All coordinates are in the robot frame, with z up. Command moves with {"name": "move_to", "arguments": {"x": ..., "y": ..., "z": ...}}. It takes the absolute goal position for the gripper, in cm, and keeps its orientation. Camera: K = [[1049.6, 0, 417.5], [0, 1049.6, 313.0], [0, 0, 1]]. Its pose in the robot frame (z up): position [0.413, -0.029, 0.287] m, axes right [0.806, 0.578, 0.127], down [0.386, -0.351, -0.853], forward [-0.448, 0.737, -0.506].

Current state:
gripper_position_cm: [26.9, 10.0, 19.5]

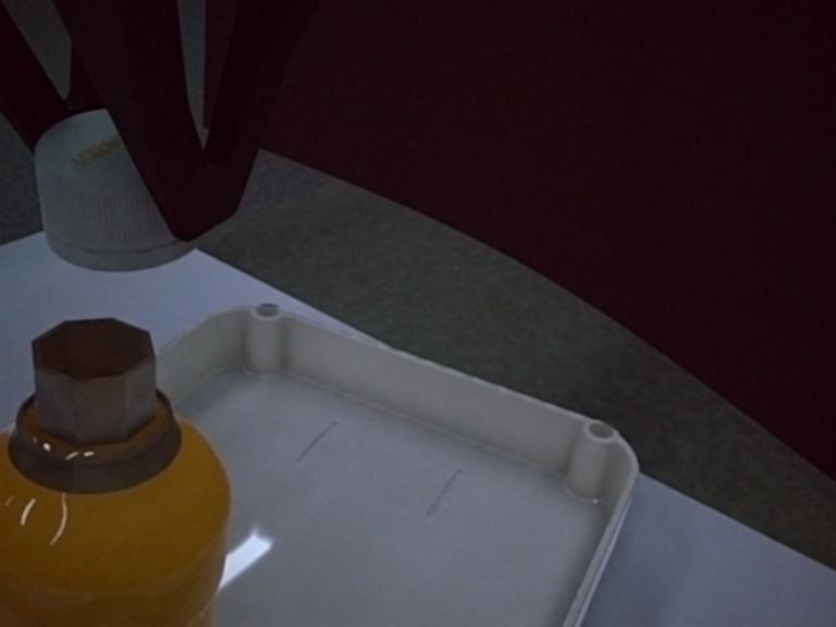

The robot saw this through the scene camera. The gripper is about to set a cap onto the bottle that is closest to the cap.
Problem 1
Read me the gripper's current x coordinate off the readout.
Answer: 26.9 cm

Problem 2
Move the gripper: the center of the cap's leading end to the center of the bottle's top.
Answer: {"name": "move_to", "arguments": {"x": 26.4, "y": 9.4, "z": 16.7}}

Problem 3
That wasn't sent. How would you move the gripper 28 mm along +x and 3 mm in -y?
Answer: {"name": "move_to", "arguments": {"x": 29.7, "y": 9.7, "z": 19.5}}
